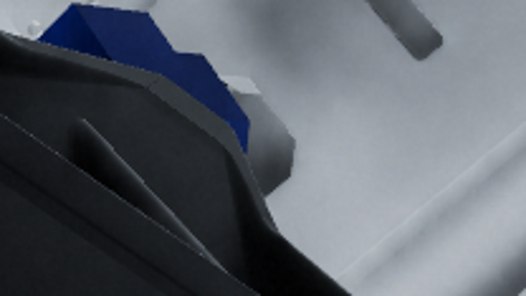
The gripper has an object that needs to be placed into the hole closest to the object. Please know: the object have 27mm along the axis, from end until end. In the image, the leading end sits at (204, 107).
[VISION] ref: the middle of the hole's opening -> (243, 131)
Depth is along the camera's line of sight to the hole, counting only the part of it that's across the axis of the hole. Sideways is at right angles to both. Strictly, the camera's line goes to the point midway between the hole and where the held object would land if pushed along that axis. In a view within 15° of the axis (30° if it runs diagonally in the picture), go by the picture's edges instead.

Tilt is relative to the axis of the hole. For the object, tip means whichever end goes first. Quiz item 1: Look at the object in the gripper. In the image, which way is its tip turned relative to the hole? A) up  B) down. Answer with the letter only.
A
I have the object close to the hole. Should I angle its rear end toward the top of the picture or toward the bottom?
Top
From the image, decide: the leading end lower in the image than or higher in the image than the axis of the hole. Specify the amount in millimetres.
higher, 0.2 mm
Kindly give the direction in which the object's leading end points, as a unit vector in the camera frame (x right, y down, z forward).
[0.51, 0.06, 0.86]
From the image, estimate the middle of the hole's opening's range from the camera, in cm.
19.8 cm
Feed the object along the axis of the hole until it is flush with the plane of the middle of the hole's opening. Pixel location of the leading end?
(243, 130)
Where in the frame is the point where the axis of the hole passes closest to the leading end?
(204, 109)
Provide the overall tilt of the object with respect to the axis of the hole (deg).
14.1 degrees
